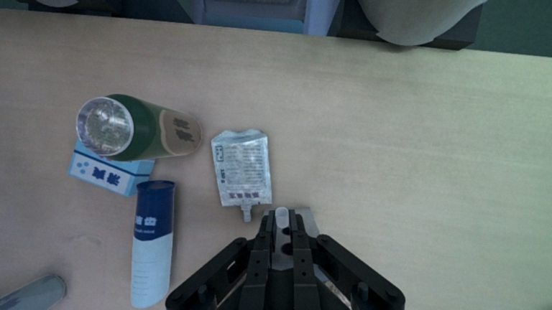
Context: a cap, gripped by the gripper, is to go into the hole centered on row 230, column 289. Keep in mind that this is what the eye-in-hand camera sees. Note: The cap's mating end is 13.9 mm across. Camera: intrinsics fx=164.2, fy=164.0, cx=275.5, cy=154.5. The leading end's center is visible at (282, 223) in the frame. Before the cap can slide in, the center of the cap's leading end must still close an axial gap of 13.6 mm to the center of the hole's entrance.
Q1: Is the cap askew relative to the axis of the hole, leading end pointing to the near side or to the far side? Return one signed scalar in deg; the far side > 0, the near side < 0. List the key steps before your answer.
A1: If it were straight, the cap would be seen about 63° from end-on
It's seen about 40° from end-on
Its back end leans 63 - 40 = 23° to the near side, so its leading end points to the far side
Final answer: 23
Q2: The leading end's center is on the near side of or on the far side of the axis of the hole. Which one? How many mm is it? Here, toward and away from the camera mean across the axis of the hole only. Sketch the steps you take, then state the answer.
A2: Leading end at (282, 223), hole at (289, 230)
Gap along the axis ≈ 13.6 mm
Pushed straight in, it lands at (283, 235)
Its miss has a component of 4.3 px to the near side
Scale that way ≈ 0.48 px/mm
Offset = 4.3 / 0.48 = 9.0 mm
Final answer: Near side, 9.0 mm
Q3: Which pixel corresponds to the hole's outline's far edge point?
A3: (289, 226)
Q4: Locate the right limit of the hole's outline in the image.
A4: (297, 230)
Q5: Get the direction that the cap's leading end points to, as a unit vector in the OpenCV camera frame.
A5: [0.08, 0.88, 0.46]
